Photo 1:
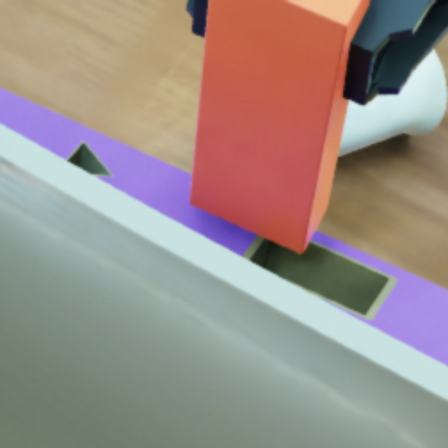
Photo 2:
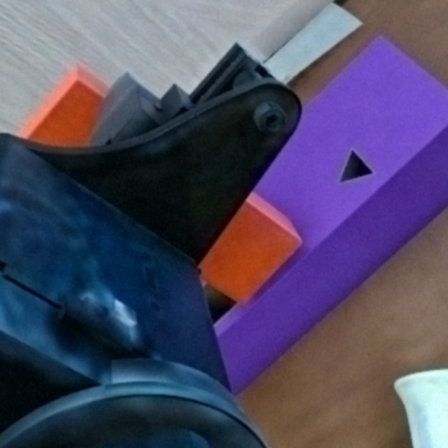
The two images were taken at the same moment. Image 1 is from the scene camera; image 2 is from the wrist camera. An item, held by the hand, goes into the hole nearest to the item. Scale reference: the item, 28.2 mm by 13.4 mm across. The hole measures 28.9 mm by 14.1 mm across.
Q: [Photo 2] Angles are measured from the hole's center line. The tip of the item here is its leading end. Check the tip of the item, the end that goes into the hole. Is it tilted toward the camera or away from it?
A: Toward the camera
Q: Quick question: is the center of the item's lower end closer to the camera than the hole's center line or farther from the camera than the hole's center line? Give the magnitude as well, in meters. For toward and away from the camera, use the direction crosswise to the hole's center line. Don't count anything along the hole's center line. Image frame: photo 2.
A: Closer, 0.015 m
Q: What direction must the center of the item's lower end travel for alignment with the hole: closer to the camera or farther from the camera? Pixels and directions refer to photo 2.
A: Farther
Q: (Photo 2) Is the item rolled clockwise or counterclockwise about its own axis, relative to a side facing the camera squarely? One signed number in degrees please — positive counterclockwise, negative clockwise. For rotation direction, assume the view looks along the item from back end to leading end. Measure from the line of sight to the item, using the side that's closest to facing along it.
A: -19.8
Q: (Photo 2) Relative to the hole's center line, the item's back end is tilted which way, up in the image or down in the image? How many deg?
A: Up, 6.2°
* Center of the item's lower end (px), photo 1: (257, 206)
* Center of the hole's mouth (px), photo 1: (319, 270)
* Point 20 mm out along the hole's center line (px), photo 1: (336, 204)
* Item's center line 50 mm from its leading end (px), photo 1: (276, 81)
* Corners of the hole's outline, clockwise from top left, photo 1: (274, 225), (390, 278), (365, 315), (247, 261)
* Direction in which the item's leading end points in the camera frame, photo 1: [-0.03, 0.42, 0.91]
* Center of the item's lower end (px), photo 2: (267, 261)
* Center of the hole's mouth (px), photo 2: (225, 288)
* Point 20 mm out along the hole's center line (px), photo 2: (188, 271)
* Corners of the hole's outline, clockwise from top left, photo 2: (188, 299), (247, 244), (265, 276), (203, 334)
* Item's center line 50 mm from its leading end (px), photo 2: (148, 180)
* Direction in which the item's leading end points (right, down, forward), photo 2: [0.73, 0.59, 0.35]
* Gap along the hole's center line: 0.004 m
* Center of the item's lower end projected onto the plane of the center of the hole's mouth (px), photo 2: (274, 265)
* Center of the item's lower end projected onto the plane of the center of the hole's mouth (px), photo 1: (254, 220)
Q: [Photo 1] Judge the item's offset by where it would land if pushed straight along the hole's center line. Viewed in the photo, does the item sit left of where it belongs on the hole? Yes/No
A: Yes
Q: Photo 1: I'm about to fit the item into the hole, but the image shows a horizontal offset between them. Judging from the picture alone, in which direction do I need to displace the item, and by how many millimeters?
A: Right, 17 mm.
